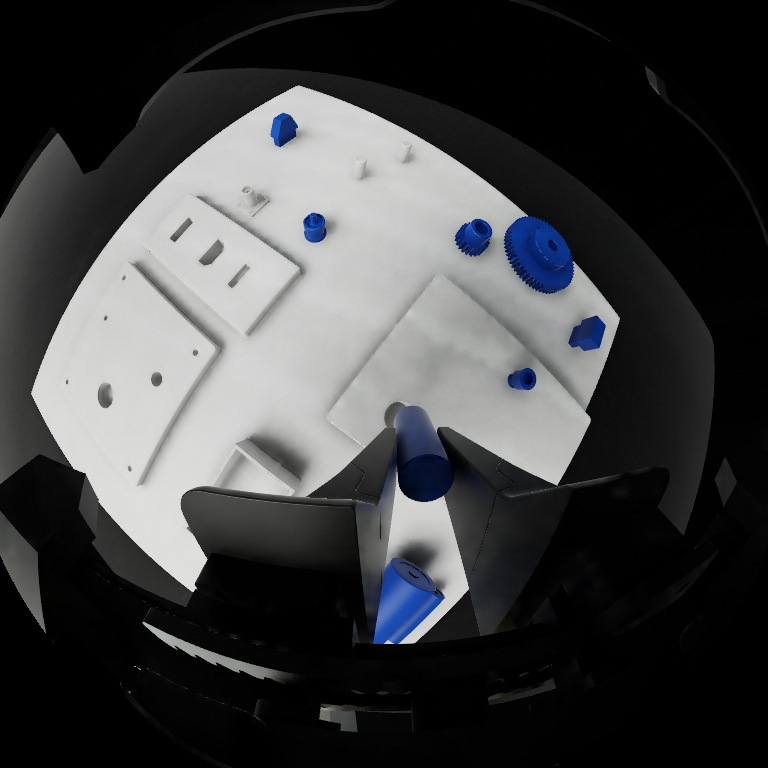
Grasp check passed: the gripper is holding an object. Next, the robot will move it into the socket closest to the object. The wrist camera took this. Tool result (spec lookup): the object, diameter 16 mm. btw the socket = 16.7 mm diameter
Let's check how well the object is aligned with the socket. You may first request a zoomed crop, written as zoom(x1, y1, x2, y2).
zoom(360, 370, 490, 500)
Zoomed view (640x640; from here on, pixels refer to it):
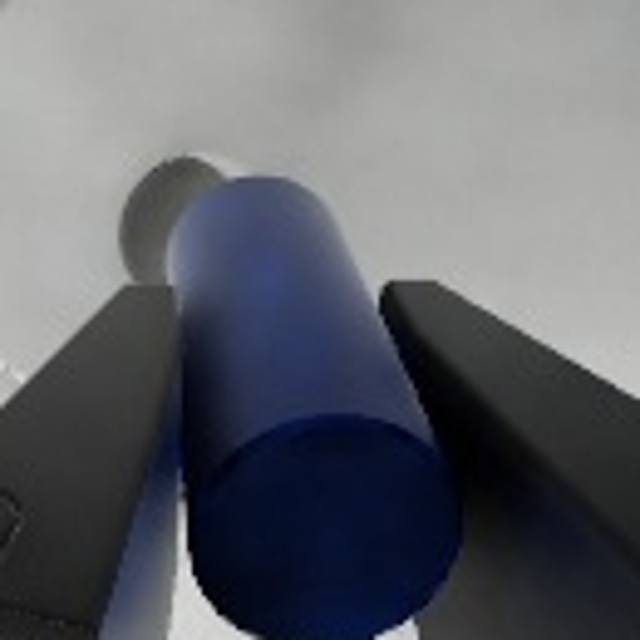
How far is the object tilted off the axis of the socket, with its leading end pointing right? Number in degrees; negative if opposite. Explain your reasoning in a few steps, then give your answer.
Leading end at (256, 259)
30 mm back along its center line: (292, 403)
If it were straight, that would be at (362, 292)
The difference has a component of 62.9 px left
At about 13.86 px/mm, that's 62.9 / 13.86 = 4.5 mm
Its tail end leans asin(4.5 / 30) = 9° that way, so its leading end points right
Answer: 9
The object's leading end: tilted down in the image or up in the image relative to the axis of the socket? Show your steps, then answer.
Leading end at (256, 259)
30 mm back along its center line: (292, 403)
If it were straight, that would be at (362, 292)
The difference has a component of 110.4 px down in the image
At about 14.3 px/mm, that's 110.4 / 14.3 = 7.7 mm
Its tail end leans asin(7.7 / 30) = 15° that way, so its leading end points up in the image
Answer: up
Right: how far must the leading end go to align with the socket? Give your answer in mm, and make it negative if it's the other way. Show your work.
Leading end at (256, 259), socket at (198, 233)
Gap along the axis ≈ 25.0 mm
Pushed straight in, it lands at (198, 241)
Its miss has a component of 0.2 px left
Scale that way ≈ 9.23 px/mm
Offset = 0.2 / 9.23 = 0.0 mm
Answer: 0.0
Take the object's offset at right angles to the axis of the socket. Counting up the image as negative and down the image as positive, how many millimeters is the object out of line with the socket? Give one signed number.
+0.8 mm
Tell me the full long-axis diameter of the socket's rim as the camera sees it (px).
158 px
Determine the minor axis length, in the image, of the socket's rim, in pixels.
154 px
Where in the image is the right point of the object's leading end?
(344, 262)
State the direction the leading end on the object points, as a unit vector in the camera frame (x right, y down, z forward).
[0.01, -0.20, 0.98]
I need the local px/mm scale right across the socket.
9.2
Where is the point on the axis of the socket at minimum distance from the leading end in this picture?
(256, 250)
